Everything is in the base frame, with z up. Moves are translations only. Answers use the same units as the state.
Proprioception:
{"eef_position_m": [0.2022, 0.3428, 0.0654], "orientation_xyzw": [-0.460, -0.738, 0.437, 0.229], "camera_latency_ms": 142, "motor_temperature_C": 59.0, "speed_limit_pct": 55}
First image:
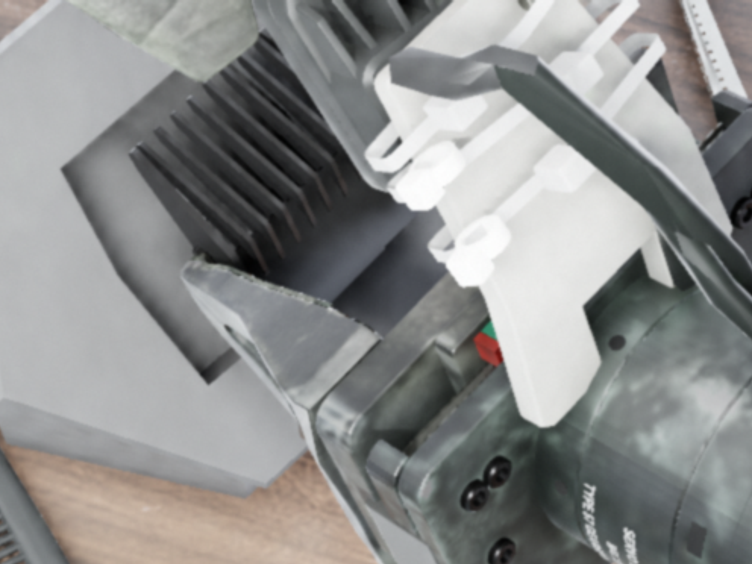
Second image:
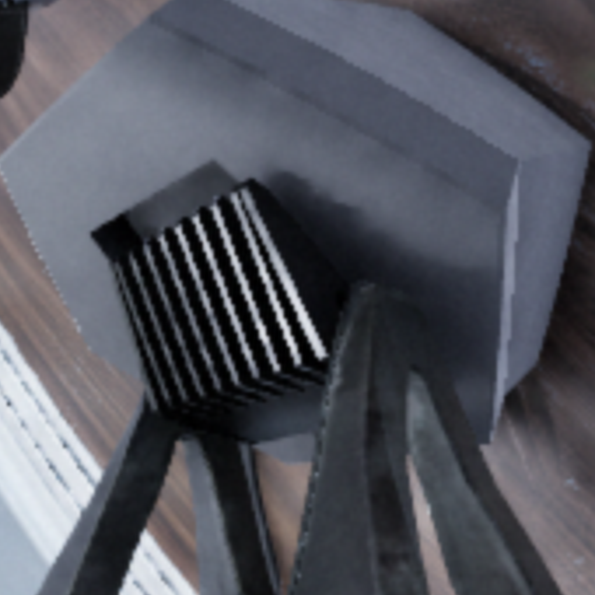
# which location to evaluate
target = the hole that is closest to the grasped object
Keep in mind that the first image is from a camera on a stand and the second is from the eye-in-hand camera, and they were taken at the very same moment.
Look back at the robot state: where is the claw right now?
[0.2022, 0.3428, 0.0654]
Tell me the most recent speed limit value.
55%
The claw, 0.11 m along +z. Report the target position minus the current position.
[0.0000, 0.0000, 0.1100]
